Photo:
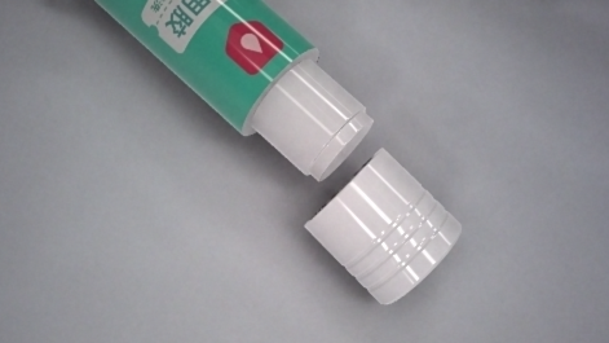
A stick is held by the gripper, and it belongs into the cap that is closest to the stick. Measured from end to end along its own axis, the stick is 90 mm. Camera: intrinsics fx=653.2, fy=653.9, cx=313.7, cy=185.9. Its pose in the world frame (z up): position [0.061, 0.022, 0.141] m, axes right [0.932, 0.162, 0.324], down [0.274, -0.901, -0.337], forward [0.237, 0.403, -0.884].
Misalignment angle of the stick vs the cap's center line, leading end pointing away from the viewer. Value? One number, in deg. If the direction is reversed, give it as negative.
-6

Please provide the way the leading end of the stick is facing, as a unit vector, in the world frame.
[0.84, -0.52, 0.11]

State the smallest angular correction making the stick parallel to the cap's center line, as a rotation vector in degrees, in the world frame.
[3, 5, 0]

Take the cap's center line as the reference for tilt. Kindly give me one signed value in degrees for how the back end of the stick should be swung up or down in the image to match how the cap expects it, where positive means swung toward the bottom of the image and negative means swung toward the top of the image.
-3°

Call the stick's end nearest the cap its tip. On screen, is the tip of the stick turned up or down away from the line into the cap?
up

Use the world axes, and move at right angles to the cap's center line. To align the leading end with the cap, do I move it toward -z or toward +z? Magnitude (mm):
9.0 mm -z

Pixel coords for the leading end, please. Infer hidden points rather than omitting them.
(346, 151)

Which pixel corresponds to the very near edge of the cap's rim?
(343, 188)

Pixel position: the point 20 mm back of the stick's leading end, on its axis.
(278, 91)

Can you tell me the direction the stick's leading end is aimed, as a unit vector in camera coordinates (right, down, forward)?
[0.74, 0.67, -0.11]

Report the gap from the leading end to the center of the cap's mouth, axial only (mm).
4.9

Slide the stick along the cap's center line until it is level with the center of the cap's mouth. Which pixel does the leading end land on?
(362, 167)

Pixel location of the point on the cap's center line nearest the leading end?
(327, 171)

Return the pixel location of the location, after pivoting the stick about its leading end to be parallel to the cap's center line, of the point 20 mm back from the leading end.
(280, 86)
